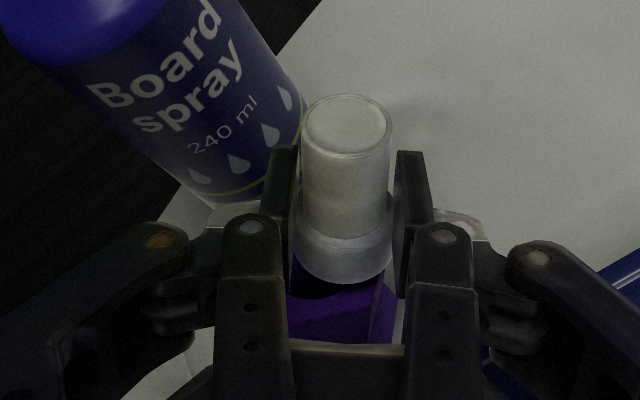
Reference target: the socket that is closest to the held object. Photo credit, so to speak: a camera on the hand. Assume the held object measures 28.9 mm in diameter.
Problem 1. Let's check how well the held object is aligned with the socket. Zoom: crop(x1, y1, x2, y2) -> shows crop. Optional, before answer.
crop(220, 90, 500, 370)
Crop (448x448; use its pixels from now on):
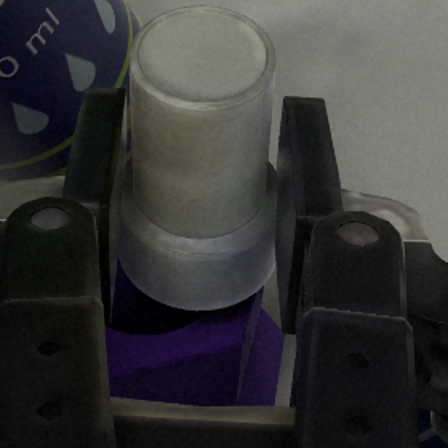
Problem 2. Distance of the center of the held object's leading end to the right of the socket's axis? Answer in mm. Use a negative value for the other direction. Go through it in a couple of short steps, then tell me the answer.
Leading end at (197, 243), socket at (146, 260)
Gap along the axis ≈ 6.3 mm
Pushed straight in, it lands at (197, 261)
Its miss has a component of 50.9 px right
Scale that way ≈ 5.48 px/mm
Offset = 50.9 / 5.48 = 9.3 mm
So: 9.3
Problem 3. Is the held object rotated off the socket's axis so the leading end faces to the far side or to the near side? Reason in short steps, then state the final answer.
If it were straight, the held object would be seen about 31° from end-on
It's seen about 36° from end-on
Its tail end leans 36 - 31 = 5° to the far side, so its leading end points to the near side
So: Near side
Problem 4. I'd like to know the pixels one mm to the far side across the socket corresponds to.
4.7
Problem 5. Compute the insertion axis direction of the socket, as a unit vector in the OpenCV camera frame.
[0.01, 0.57, 0.82]
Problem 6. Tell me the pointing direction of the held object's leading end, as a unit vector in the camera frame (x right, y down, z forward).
[0.01, 0.63, 0.77]
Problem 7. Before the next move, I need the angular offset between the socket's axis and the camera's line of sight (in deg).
31 deg
